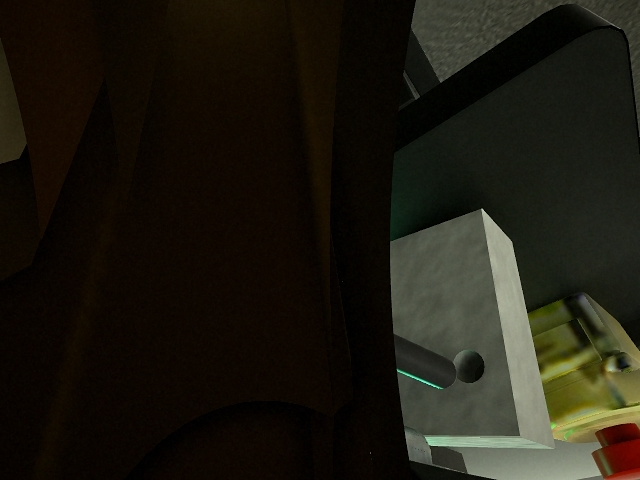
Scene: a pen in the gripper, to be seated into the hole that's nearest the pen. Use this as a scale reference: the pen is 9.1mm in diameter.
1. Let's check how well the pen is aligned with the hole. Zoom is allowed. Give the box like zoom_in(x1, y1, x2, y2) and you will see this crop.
zoom_in(370, 330, 500, 460)
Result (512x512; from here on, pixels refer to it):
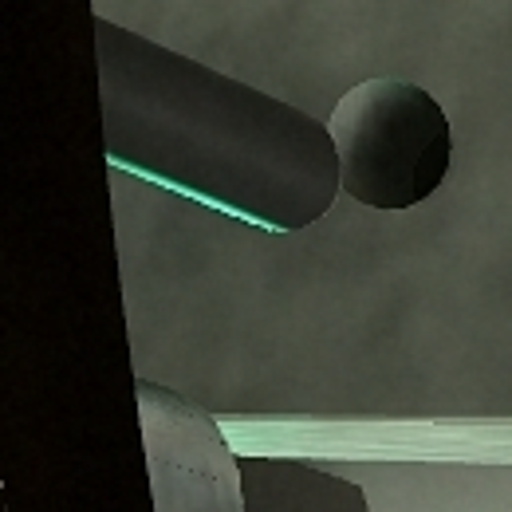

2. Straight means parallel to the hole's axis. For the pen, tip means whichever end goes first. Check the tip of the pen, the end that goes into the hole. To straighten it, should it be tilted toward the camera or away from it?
Away from it

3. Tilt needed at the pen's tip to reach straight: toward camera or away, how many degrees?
Away, 13°

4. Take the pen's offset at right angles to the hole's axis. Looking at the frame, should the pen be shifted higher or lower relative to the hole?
Higher

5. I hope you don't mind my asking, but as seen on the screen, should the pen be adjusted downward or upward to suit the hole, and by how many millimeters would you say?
Upward, 5.4 mm
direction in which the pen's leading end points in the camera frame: [0.80, 0.43, 0.40]
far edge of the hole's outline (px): x=330, y=116

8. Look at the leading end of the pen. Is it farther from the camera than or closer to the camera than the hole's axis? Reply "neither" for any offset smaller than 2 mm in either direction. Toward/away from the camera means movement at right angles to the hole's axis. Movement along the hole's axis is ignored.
closer

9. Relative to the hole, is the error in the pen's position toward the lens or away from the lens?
Toward the lens
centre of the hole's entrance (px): x=386, y=142
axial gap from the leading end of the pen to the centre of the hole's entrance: 15.0 mm
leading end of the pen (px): x=305, y=177
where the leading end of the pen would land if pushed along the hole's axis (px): x=392, y=217
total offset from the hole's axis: 6.1 mm
